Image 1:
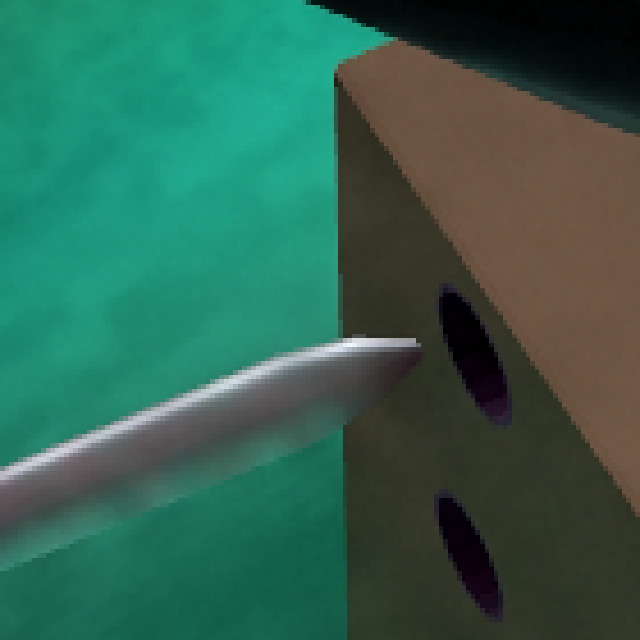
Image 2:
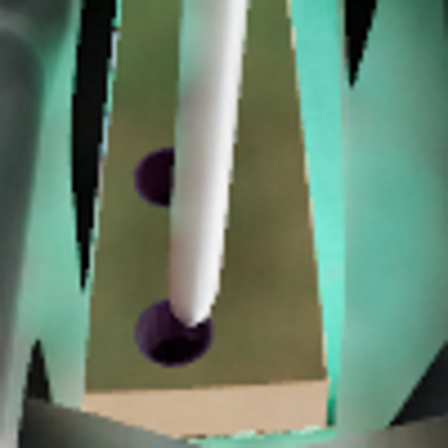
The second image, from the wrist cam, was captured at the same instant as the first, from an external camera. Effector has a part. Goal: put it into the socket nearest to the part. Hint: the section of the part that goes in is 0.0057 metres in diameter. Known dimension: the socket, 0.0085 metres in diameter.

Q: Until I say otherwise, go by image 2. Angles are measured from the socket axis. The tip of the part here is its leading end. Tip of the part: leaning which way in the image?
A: Left
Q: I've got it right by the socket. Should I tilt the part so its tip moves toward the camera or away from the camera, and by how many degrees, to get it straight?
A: Tip away from the camera, 5°
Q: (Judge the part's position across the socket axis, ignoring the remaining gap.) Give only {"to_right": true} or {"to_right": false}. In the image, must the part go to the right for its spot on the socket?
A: {"to_right": false}
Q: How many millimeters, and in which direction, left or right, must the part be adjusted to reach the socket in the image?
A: 2.0 mm, left
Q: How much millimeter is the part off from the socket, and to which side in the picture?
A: 2.0 mm to the right
